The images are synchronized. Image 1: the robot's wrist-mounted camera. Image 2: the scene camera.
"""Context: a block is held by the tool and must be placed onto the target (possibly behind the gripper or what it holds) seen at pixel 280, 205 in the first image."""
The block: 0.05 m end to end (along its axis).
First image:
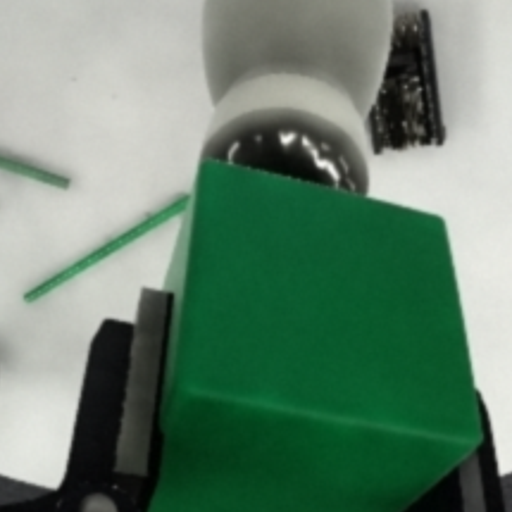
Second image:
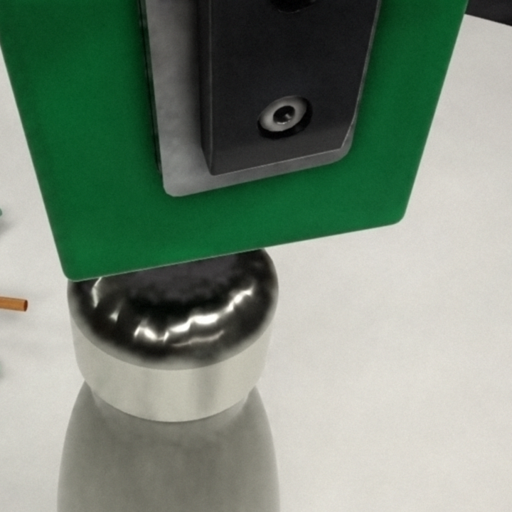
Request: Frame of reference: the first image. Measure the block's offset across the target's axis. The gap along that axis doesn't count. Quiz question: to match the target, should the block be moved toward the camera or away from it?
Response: Away from it
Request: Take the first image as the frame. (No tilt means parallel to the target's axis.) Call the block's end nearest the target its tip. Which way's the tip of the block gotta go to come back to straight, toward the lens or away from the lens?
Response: Away
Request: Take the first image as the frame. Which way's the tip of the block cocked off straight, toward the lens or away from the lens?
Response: Toward
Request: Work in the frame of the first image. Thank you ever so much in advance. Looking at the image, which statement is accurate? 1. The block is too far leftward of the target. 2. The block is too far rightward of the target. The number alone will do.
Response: 2
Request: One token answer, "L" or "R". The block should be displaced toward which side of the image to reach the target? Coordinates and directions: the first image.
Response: L
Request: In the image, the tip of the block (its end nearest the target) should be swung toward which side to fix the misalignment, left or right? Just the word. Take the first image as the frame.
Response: right
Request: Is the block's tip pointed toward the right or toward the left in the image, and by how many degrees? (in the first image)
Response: Toward the left, 3°
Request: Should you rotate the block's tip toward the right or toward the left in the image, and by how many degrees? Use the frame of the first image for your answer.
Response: Toward the right, 3°
